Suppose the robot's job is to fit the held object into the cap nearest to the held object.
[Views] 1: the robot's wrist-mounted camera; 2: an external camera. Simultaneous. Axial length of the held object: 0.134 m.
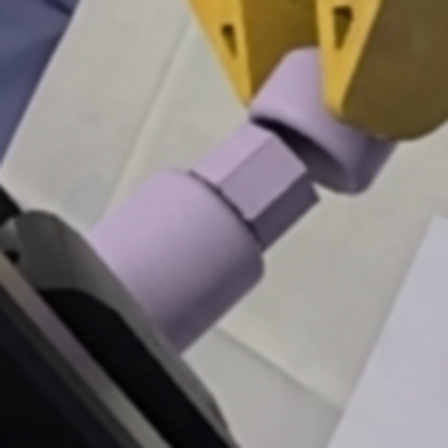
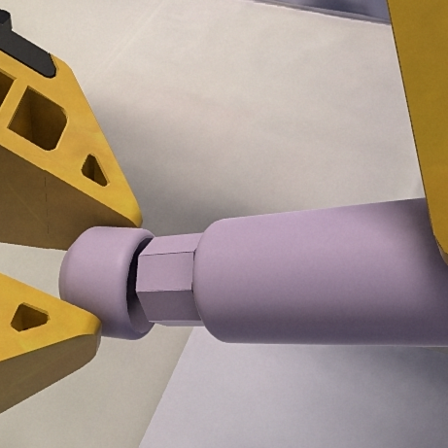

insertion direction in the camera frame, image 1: [0.58, -0.81, 0.09]
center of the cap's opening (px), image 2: [146, 285]
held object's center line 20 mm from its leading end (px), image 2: [261, 277]
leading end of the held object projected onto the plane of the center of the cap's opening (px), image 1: [292, 146]
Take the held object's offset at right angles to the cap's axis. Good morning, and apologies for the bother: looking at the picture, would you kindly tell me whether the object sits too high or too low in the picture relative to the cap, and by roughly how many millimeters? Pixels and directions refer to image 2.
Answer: Too high, by 1 mm
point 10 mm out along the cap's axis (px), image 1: [265, 209]
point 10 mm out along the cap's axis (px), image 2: [196, 289]
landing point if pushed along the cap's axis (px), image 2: [142, 280]
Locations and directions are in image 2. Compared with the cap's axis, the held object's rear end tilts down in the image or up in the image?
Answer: up
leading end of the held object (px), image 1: [278, 166]
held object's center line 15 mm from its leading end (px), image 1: [204, 232]
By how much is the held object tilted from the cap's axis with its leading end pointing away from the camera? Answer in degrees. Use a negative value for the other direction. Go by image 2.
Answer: +11
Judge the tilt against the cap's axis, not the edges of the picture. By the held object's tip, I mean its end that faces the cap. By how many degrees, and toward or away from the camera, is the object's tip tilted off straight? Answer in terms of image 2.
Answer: 11 degrees, away from the camera.
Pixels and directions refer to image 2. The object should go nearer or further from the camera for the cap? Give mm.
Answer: Further, 2 mm.
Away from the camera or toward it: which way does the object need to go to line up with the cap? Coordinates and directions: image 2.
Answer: away
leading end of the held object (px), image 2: [160, 282]
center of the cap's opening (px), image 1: [303, 155]
